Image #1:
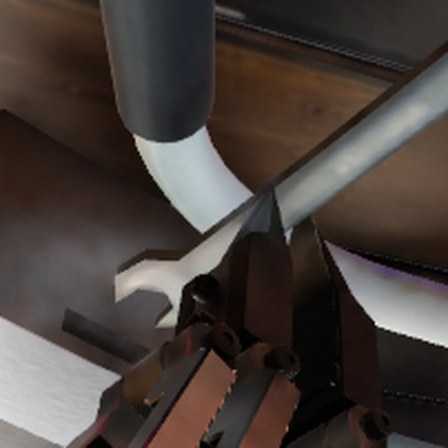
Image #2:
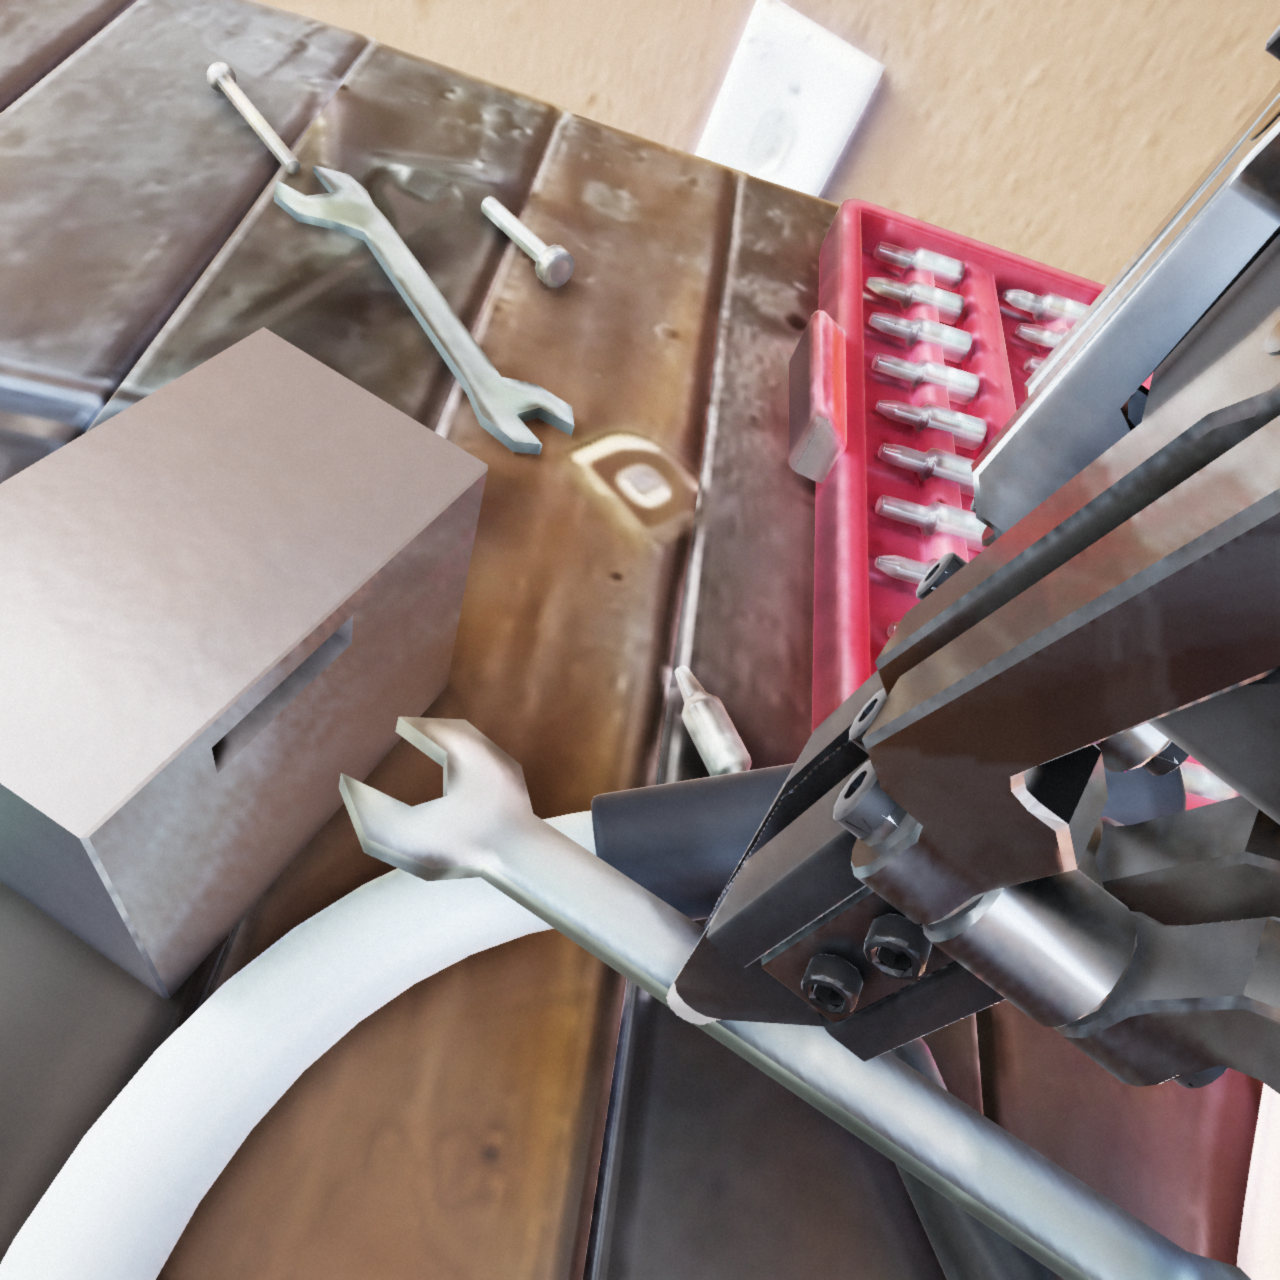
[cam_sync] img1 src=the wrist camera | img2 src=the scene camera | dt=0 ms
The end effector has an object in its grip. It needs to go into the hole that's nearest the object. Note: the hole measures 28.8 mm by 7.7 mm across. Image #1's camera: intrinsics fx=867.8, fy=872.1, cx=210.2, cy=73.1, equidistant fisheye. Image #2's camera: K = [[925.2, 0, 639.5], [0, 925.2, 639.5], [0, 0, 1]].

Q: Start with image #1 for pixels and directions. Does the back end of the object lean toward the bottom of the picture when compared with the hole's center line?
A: yes
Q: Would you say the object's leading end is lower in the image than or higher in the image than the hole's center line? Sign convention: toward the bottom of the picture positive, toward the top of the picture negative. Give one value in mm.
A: -1.9
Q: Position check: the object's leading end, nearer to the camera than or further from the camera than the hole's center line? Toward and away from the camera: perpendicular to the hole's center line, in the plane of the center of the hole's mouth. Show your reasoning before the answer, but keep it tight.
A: Image #1: leading end at [136, 309], hole at [107, 340]
Image #2: leading end at [369, 749], hole at [288, 691]
Let g be the gap along the axis, d the offset away from image #1's camera, and s the offset downward in image #1
s ≈ -1.9 mm
In image #1 it looks 11.3 mm out along the axis: 0.69 g + 0.73 d = 11.3
In image #2 it looks 0.6 mm across the axis (down is positive): 0.85 d + 0.53 s = 0.6
Solving: g = 14.4 mm, d = 1.9 mm
Final answer: further
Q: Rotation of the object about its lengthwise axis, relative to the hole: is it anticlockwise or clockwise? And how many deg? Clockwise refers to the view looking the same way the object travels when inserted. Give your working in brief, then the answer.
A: Across its leading end, its midline runs from [114, 294] to [157, 324]
Matched to the hole, that would run from [113, 297] to [157, 321]
So it's rolled about 7° clockwise
Final answer: clockwise, 7°
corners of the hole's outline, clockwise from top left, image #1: [65, 307], [150, 349], [147, 371], [61, 329]
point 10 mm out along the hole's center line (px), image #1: [127, 325]
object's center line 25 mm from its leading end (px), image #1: [194, 268]
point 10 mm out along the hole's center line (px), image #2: [343, 727]
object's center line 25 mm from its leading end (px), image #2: [507, 845]
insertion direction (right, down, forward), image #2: [-0.84, -0.53, 0.10]
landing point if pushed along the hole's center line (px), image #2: [291, 697]
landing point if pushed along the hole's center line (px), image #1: [106, 331]
